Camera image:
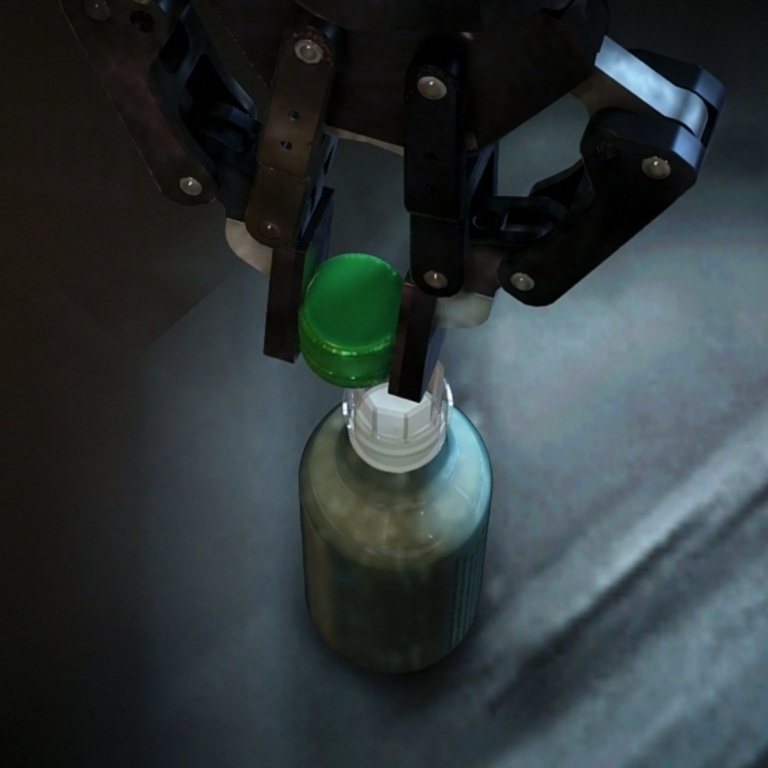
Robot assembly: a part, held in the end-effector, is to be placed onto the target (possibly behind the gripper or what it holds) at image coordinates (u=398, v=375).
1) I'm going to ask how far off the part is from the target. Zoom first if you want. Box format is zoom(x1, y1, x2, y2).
zoom(220, 210, 510, 500)
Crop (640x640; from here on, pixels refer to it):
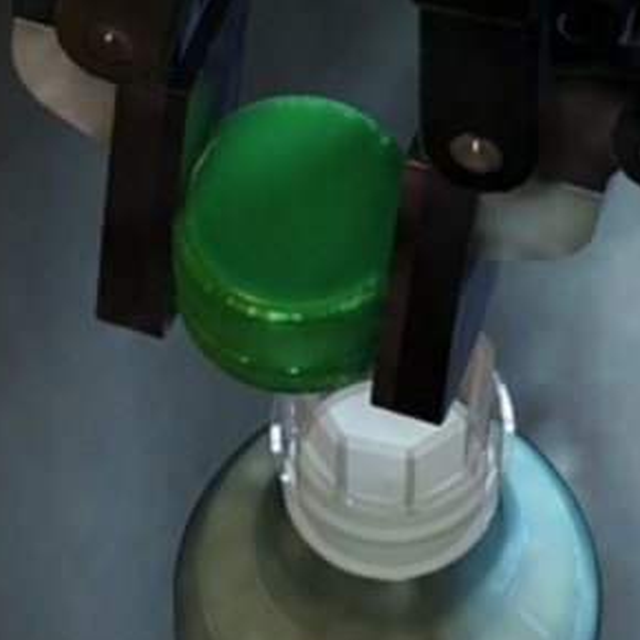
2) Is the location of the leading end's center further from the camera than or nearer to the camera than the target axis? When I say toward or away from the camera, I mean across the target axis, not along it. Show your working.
Leading end at [297, 281], target at [393, 366]
Gap along the axis ≈ 6.9 mm
Pushed straight on, it lands at [298, 307]
Its miss has a component of 57.7 px further from the camera
Scale that way ≈ 9.03 px/mm
Offset = 57.7 / 9.03 = 6.4 mm
Answer: further
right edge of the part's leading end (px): [421, 282]
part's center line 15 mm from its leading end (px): [296, 223]
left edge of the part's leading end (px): [173, 280]
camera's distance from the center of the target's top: 66.6 cm
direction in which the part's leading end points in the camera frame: [0.00, 0.37, 0.93]
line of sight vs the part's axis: 23 degrees
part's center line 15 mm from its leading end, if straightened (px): [297, 222]
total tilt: 0 degrees
